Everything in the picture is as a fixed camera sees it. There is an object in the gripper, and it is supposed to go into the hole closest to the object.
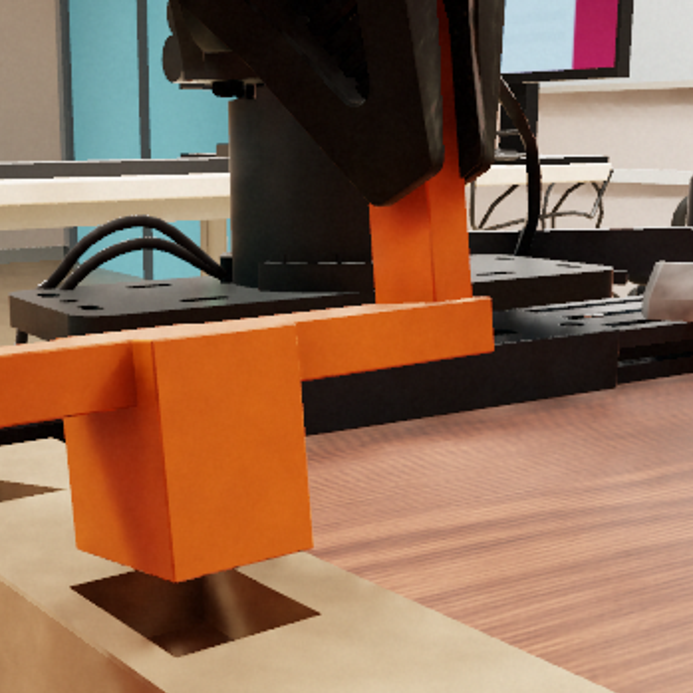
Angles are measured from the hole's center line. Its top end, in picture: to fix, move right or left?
right
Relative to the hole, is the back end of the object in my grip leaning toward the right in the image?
No
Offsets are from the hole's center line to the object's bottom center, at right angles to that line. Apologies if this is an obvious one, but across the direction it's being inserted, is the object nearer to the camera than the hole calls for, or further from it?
further
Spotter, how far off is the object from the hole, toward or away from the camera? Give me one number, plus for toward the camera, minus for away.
-1.6 mm
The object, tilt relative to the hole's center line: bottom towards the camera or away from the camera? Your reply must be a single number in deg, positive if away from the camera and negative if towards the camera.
-7
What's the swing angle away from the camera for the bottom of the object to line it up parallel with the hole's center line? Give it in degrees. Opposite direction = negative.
7
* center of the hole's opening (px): [191, 600]
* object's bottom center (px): [191, 549]
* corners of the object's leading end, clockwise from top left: [75, 550], [205, 521], [315, 548], [174, 584]
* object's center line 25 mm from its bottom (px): [174, 370]
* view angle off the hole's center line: 68°
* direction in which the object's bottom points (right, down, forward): [0.08, 0.99, 0.11]
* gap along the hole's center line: 6.8 mm
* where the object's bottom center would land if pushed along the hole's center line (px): [192, 595]
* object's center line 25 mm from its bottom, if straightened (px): [188, 373]
